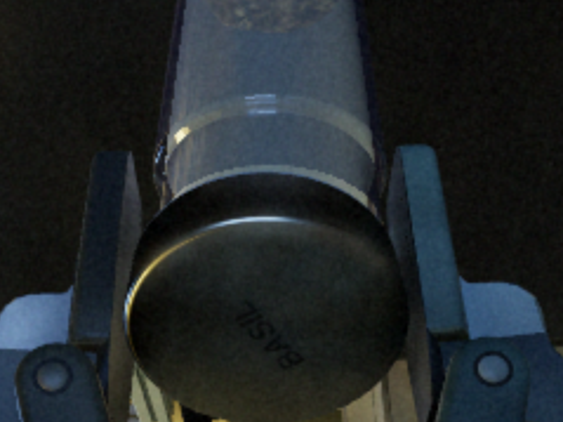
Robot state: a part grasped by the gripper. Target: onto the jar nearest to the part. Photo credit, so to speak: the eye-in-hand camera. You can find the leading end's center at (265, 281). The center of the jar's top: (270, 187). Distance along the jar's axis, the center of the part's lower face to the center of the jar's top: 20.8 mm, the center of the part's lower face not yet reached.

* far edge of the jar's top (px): (269, 254)
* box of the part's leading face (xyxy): [132, 169, 397, 373]
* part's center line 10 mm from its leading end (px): (266, 319)
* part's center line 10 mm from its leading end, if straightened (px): (265, 331)
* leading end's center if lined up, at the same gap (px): (270, 280)
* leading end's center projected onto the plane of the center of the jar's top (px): (265, 188)
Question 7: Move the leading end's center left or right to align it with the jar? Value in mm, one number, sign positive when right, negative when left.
1
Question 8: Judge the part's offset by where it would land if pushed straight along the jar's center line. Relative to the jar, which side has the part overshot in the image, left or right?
Left
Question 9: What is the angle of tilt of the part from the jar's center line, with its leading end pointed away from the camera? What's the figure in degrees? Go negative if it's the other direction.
17
